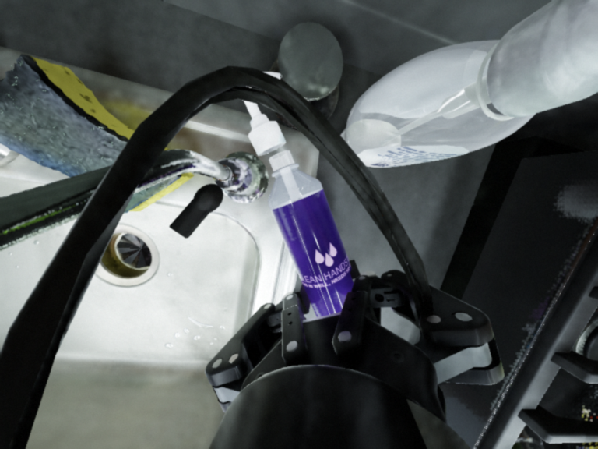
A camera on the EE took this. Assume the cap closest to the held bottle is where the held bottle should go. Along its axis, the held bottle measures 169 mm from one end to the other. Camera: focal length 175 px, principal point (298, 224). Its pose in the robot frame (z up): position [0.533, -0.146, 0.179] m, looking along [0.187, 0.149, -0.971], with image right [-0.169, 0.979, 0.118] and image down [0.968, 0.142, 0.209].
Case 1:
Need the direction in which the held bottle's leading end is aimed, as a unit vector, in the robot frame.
[-0.85, -0.52, -0.05]
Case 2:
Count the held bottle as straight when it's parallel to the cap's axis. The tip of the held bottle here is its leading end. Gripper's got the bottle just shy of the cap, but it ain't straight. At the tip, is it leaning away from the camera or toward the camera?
Away
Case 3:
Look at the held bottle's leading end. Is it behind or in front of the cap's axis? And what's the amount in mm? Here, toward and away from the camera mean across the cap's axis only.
Can't tell exactly from this view: probably between 11.0 mm in front and 12.0 mm behind. A closer look or another angle would help.
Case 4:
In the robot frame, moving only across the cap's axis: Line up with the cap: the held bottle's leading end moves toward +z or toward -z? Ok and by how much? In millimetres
Can't tell exactly from this view: probably between 0.0 mm and 21.0 mm +z. A closer look or another angle would help.
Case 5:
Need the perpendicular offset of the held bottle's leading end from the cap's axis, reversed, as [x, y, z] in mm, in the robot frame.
[2.3, -2.8, 5.3]
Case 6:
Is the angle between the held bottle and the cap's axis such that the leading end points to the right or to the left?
right
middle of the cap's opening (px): (271, 149)
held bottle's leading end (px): (279, 155)
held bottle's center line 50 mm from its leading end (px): (301, 212)
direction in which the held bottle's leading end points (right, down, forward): [-0.37, -0.91, -0.19]
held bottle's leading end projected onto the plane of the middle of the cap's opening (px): (276, 148)
